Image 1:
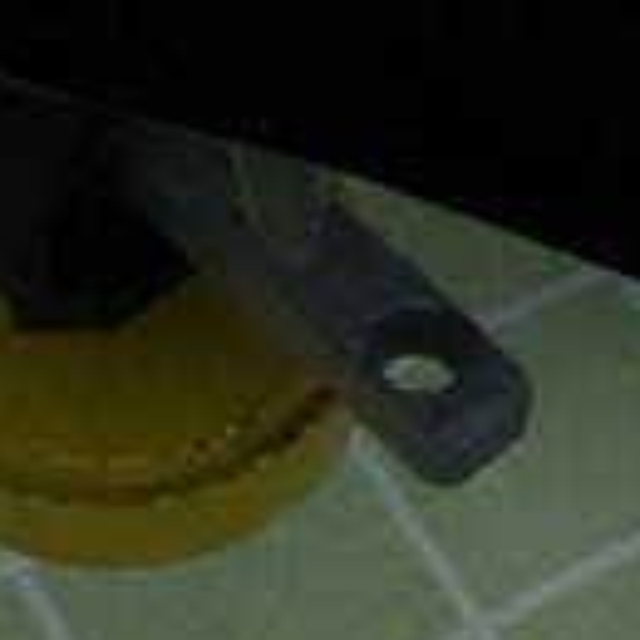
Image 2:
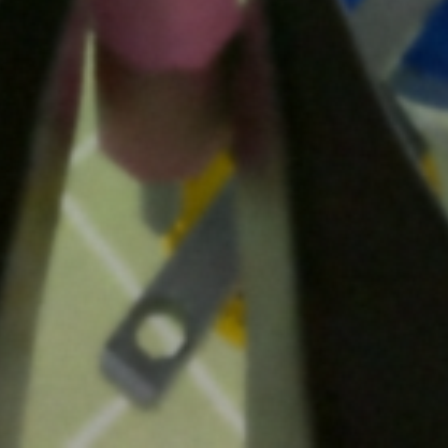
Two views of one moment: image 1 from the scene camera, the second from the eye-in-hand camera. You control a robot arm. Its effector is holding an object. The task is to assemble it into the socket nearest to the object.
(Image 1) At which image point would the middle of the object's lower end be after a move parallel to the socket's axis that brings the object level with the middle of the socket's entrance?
(295, 330)
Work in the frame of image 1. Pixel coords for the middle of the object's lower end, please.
(296, 256)
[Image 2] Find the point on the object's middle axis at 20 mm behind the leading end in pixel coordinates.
(162, 147)
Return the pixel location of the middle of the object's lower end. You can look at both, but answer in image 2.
(160, 229)
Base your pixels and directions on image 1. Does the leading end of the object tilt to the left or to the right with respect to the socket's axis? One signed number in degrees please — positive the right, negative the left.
+7
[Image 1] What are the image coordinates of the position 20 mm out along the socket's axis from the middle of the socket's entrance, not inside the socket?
(442, 175)
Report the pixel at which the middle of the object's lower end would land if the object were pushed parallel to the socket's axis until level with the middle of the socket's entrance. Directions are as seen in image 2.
(159, 253)
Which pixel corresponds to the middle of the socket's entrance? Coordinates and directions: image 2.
(160, 327)
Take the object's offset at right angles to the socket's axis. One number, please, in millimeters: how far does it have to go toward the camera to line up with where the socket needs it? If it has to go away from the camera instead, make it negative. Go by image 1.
+0.9 mm
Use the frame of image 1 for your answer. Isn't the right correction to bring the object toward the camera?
Yes
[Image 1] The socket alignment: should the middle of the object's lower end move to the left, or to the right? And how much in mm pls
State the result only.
right, 8.9 mm
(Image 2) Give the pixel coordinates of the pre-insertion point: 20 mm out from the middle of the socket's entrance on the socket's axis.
(162, 277)
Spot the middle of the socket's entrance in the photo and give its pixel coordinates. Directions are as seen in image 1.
(421, 347)
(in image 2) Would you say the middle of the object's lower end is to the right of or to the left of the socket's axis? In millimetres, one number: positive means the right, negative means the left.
-0.3
